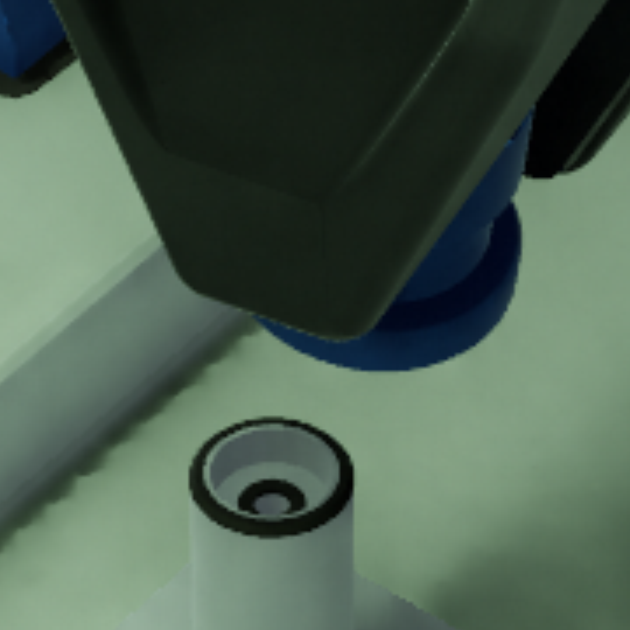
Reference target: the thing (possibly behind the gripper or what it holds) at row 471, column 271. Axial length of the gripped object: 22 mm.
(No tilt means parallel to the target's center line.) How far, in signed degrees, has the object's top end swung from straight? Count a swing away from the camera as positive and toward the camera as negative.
-6°
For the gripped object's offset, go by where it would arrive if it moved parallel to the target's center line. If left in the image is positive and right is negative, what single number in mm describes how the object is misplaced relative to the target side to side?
-5 mm
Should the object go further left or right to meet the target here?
left
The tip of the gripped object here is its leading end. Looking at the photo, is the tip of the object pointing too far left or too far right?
It's pointing too far left.
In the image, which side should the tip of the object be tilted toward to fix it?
Right
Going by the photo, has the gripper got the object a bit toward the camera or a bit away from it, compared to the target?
A bit away from the camera, 6 mm.
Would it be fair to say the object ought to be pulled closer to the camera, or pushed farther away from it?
pulled
